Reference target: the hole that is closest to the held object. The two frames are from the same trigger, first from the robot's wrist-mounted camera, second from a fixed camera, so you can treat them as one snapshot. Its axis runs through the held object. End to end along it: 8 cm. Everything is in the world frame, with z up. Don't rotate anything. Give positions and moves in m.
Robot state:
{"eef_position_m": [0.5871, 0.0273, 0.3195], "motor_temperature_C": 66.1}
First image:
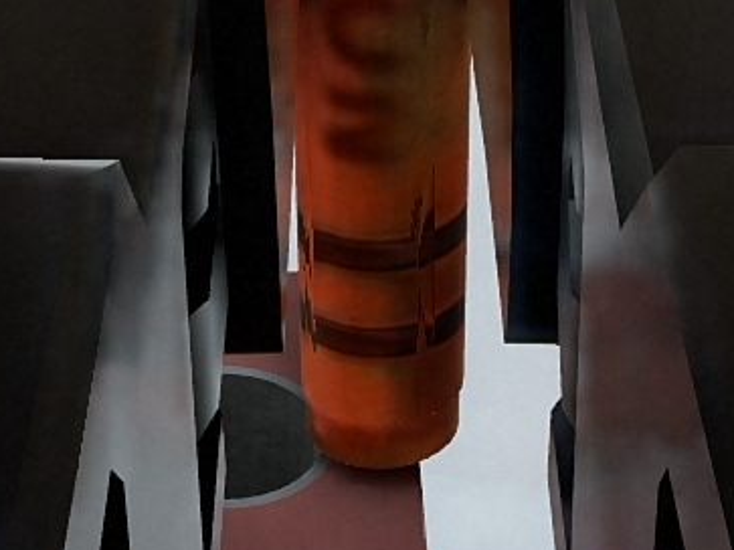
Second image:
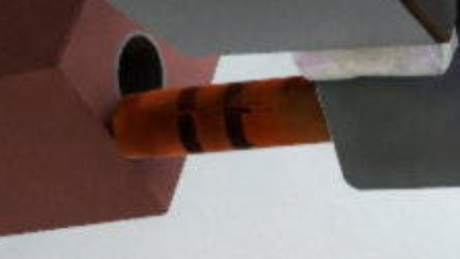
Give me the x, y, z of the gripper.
[0.5871, 0.0273, 0.3195]
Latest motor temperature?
66.1 C
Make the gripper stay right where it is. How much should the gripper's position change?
[0.0000, 0.0000, 0.0000]
